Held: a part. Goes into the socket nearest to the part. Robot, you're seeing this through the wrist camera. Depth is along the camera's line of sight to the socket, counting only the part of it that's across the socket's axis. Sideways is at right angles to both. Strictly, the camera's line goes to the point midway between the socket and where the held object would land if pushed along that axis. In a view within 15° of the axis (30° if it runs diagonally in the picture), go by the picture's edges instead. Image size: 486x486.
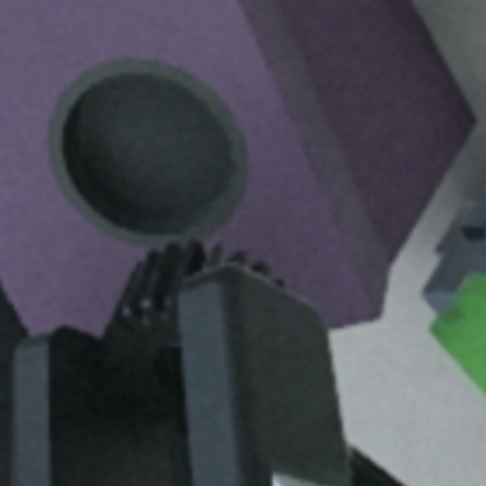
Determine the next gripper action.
Tilt the part's tail end 4 degrees left and 6 degrees toward the camera, pivoting on its leading end. Shift the part 16.9 mm left and 3.8 mm toward the camera. Then guide it straight in.
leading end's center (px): (210, 307)
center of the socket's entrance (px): (145, 157)
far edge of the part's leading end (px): (176, 359)
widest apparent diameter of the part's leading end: 175 px
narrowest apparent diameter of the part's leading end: 128 px
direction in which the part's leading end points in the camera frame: [0.26, -0.55, 0.79]

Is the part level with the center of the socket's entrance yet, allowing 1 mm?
no
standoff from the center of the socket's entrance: 18.0 mm
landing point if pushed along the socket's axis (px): (240, 236)
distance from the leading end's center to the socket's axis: 17.3 mm
